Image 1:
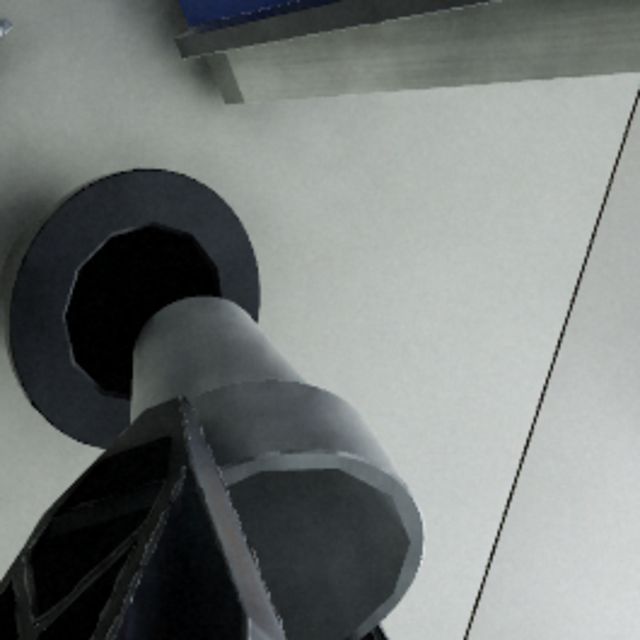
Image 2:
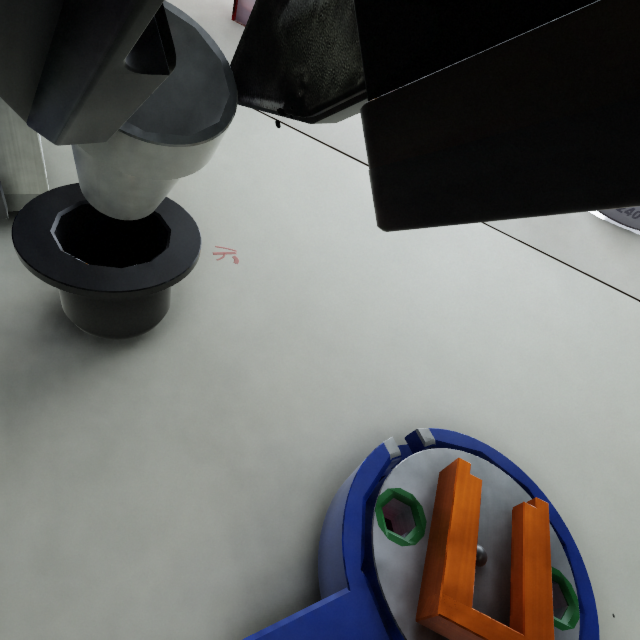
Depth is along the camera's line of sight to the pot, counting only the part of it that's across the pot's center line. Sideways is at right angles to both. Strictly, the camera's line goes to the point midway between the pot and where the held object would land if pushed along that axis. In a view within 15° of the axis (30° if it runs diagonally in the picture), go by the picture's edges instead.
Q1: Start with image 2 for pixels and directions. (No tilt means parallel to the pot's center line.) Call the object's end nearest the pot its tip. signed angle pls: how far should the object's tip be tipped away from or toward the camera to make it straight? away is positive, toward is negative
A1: -26°
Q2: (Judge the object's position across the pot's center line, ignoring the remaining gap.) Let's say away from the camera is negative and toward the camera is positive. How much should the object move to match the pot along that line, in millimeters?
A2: -1 mm
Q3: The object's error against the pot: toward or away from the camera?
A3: Toward
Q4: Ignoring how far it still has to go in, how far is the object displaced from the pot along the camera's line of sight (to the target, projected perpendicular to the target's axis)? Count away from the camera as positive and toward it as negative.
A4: -1 mm
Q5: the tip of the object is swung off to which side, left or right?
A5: left
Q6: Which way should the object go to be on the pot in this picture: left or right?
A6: left
